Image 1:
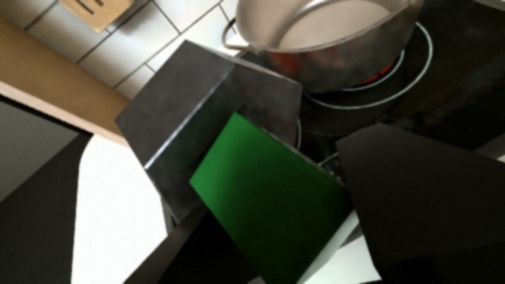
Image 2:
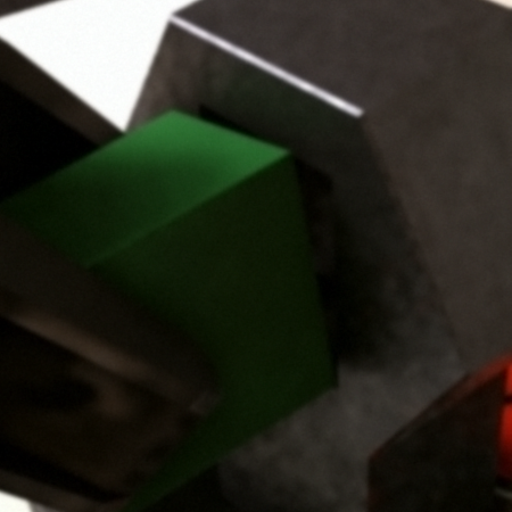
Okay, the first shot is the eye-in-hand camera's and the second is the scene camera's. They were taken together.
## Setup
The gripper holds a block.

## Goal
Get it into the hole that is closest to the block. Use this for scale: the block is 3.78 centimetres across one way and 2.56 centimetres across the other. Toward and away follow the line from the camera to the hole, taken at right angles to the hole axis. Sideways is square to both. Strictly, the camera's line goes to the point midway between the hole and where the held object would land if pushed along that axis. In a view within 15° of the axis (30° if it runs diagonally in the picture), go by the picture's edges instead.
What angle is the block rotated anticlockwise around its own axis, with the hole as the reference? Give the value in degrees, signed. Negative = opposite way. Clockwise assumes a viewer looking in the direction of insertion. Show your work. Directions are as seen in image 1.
Across its leading end, its midline runs from [227, 186] to [266, 129]
Matched to the hole, that would run from [223, 185] to [268, 132]
So it's rolled about 11° anticlockwise
Final answer: 11
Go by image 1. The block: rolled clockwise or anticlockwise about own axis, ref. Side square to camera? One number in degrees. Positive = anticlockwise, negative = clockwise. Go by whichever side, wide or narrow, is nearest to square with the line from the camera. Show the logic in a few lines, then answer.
Across its leading end, its midline runs from [227, 186] to [266, 129]
Square to the camera, that would run from [222, 185] to [269, 132]
So it's rolled about 13° anticlockwise
Final answer: 13
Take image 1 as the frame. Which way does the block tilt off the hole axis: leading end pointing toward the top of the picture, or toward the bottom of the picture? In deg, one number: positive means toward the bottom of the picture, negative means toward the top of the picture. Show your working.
Leading end at [246, 158]
30 mm back along its center line: [312, 217]
If it were straight, that would be at [312, 216]
The difference has a component of 1.1 px toward the bottom of the picture
At about 3.53 px/mm, that's 1.1 / 3.53 = 0.3 mm
Its rear end leans asin(0.3 / 30) = 1° that way, so its leading end points toward the top of the picture
Final answer: -1
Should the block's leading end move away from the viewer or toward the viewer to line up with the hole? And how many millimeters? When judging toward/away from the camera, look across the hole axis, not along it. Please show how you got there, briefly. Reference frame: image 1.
Image 1: leading end at [246, 158], hole at [244, 156]
Image 2: leading end at [255, 246], hole at [269, 248]
Let g be the gap along the axis, d the offset away from image 1's camera, and s the offset downward in image 1
s ≈ 0.1 mm
In image 1 it looks 1.0 mm out along the axis: 0.83 g + 0.56 d = 1.0
In image 2 it looks -1.3 mm across the axis (down is positive): 0.66 d - 0.75 s = -1.3
Solving: g = 2.5 mm, d = -1.9 mm
Final answer: away, 1.9 mm
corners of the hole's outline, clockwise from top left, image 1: [243, 102], [281, 149], [244, 193], [188, 168]
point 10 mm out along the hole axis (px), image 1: [262, 172]
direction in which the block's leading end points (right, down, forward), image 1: [-0.64, -0.51, 0.58]
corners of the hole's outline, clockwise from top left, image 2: [198, 102], [332, 178], [338, 390], [218, 304]
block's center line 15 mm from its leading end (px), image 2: [171, 295]
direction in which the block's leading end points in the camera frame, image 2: [0.84, -0.46, 0.29]
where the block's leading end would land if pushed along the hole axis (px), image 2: [268, 237]
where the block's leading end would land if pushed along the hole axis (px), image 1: [242, 155]
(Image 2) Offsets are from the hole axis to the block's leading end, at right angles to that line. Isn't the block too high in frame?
Yes
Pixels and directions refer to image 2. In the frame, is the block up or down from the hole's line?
It's up from the line in the frame.
